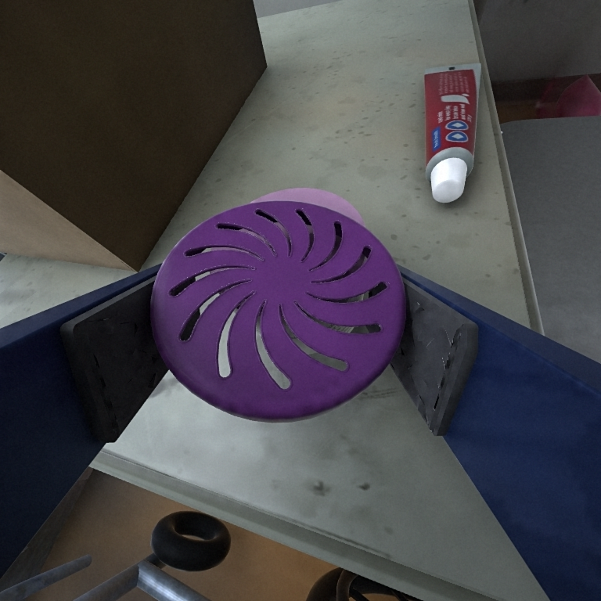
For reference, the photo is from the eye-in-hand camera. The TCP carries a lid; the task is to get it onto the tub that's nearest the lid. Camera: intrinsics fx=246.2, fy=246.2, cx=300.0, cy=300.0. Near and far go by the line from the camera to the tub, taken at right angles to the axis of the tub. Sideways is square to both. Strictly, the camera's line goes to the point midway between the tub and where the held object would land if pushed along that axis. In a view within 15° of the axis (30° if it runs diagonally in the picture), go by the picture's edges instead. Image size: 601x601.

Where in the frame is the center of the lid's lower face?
[282, 296]

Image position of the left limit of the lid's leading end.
[162, 331]

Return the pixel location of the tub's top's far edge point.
[262, 195]

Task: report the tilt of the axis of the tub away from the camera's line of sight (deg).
43°

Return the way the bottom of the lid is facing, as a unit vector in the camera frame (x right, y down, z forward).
[-0.04, 0.52, 0.86]

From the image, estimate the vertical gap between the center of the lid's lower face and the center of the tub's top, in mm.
8 mm

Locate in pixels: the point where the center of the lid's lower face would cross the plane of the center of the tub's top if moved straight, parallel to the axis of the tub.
[288, 308]

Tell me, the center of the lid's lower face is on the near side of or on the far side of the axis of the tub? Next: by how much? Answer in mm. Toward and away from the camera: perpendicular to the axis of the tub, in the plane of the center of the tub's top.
Near side, 25 mm

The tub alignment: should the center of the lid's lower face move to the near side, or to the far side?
Far side

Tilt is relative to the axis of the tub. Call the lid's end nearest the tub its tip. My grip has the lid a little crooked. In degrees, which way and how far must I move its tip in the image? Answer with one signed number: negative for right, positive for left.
-13°

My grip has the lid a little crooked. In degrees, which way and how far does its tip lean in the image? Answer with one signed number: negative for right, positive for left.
13°

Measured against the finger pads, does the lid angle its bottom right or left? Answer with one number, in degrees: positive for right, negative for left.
0

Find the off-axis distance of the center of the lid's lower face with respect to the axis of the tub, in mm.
26 mm
